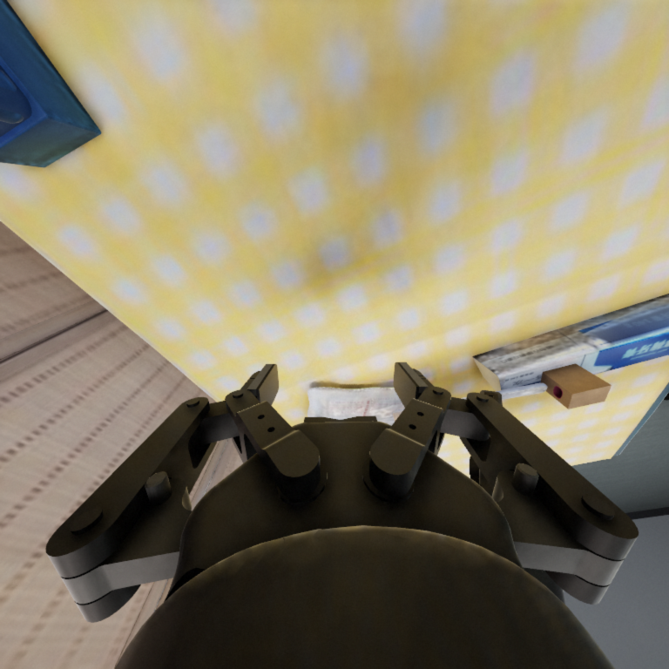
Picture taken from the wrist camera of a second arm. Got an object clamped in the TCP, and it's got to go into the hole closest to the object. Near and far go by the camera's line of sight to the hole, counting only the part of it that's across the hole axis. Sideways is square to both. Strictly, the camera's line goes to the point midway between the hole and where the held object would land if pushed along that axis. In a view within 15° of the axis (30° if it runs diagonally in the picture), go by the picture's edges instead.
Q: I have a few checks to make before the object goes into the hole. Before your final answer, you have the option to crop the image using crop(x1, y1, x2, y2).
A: crop(480, 330, 580, 430)
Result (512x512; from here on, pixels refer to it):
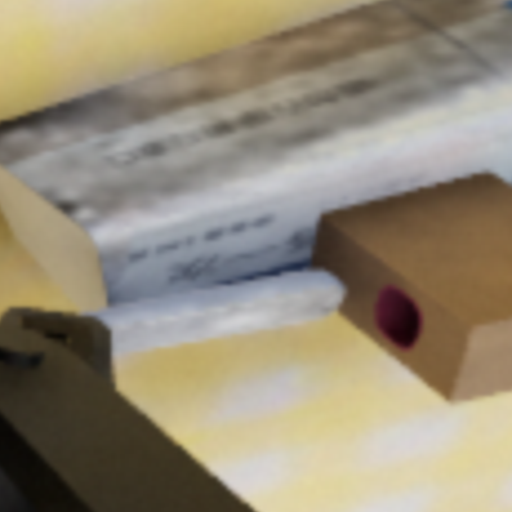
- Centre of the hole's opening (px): (397, 317)
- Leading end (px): (341, 289)
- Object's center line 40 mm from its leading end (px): (153, 320)
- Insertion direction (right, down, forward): [0.93, -0.31, -0.18]
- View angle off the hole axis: 59.5°
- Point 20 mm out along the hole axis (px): (302, 340)
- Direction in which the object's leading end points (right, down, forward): [0.93, -0.26, -0.24]
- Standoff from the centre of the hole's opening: 3 mm
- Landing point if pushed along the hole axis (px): (352, 287)
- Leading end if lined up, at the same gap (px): (385, 320)
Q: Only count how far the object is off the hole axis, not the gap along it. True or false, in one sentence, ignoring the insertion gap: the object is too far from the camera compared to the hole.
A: True, it is too far from the camera.
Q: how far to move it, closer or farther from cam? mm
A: closer, 7 mm
